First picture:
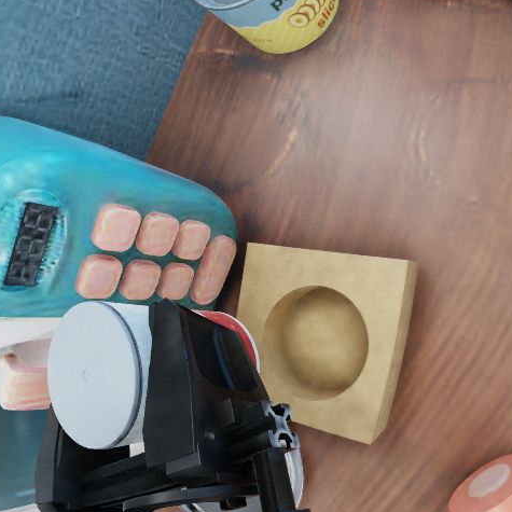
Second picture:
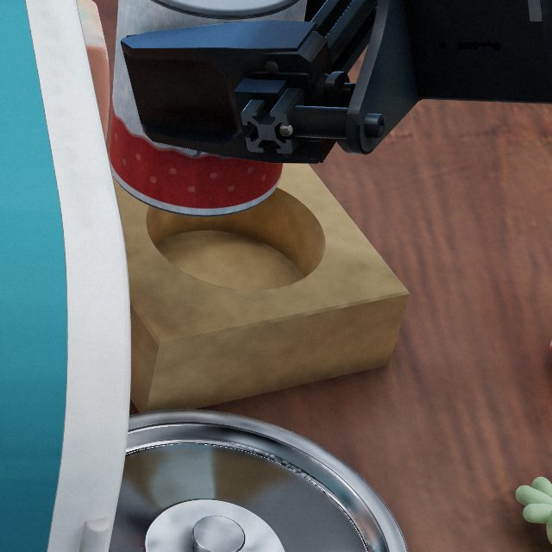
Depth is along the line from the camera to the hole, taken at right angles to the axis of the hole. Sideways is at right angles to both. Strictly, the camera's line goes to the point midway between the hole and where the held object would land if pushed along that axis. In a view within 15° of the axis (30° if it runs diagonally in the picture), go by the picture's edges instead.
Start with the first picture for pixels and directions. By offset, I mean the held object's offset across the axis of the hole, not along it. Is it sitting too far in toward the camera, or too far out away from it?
Too far out away from it
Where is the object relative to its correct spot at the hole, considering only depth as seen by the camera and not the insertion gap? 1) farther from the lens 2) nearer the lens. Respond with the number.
1
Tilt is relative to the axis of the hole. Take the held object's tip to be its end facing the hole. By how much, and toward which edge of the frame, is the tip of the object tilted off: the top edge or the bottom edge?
4° toward the bottom edge
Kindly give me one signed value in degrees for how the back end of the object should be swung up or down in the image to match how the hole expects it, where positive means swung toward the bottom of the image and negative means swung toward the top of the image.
+4°
